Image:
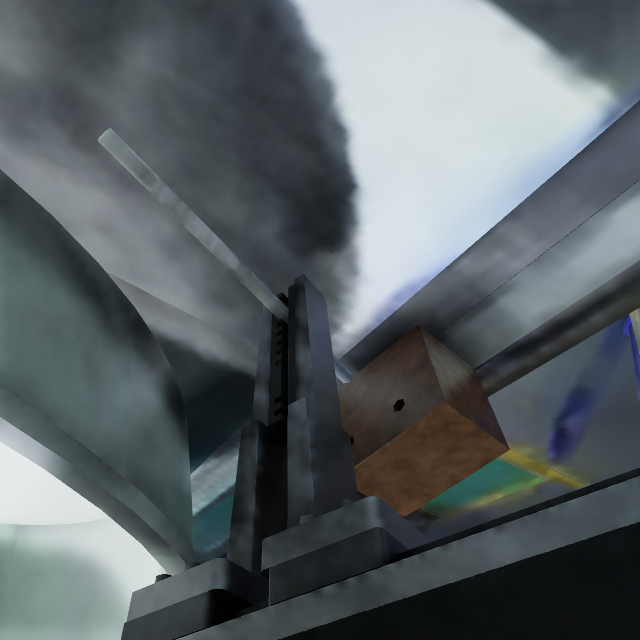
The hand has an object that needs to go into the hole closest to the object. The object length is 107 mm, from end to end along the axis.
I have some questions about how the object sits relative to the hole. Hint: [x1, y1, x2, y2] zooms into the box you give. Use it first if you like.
[310, 340, 430, 460]
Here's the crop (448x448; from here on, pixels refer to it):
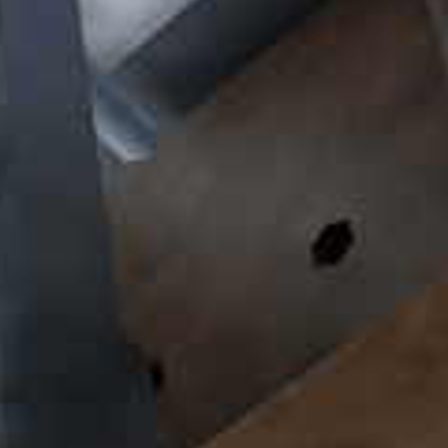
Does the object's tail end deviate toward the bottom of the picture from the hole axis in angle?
No
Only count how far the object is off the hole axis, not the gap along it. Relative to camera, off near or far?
Far
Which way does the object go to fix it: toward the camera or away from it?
Toward the camera, 3 mm.
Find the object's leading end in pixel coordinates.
[141, 143]
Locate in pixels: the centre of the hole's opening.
[332, 243]
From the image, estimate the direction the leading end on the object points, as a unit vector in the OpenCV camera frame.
[0.57, 0.60, 0.56]
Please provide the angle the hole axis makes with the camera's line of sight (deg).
51°
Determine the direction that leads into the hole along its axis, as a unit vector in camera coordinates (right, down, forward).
[0.72, 0.52, 0.47]
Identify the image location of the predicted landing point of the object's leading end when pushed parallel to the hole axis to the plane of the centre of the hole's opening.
[301, 251]
